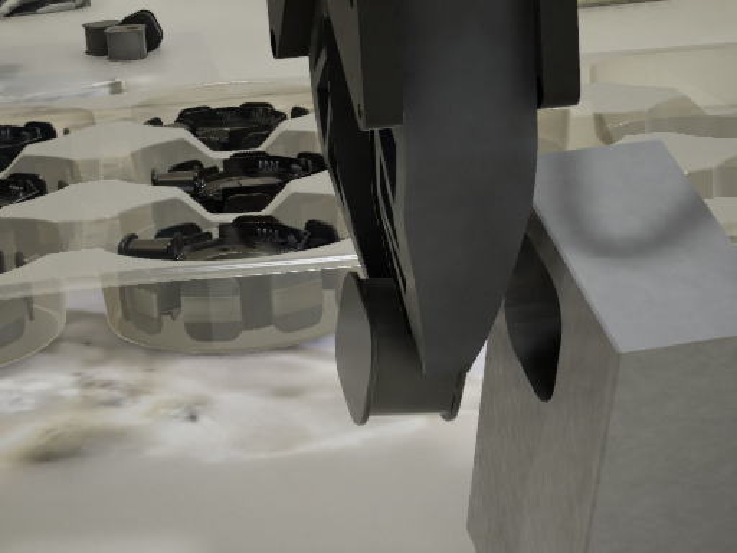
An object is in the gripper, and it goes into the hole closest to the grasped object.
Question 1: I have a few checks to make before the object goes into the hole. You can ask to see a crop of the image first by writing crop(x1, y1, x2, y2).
crop(250, 160, 590, 500)
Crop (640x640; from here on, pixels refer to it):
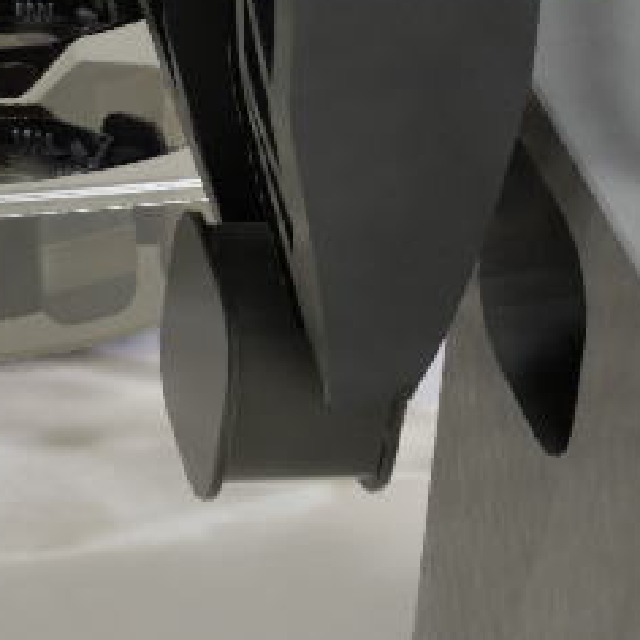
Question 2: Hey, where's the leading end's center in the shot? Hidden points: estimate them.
[380, 346]
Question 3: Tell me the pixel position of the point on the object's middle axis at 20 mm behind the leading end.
[201, 355]
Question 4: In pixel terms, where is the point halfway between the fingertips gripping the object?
[279, 376]
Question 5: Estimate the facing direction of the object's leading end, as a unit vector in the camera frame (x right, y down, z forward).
[0.97, -0.04, 0.25]
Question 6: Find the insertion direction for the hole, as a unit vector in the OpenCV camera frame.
[0.96, -0.13, 0.24]
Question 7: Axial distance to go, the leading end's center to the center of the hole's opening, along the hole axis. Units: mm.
14.2 mm
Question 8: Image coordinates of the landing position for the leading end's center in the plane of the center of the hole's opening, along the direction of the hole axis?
[504, 328]
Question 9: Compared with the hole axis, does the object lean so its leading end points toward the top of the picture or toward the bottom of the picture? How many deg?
down, 6°
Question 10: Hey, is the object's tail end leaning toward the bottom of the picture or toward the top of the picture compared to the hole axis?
up
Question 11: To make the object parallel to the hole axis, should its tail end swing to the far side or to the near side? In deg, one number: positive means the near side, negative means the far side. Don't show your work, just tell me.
-1
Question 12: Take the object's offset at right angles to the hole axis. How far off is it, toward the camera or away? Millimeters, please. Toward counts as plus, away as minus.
-10.6 mm
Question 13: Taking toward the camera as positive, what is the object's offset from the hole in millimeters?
-10.6 mm
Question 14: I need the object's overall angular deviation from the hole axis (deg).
6°
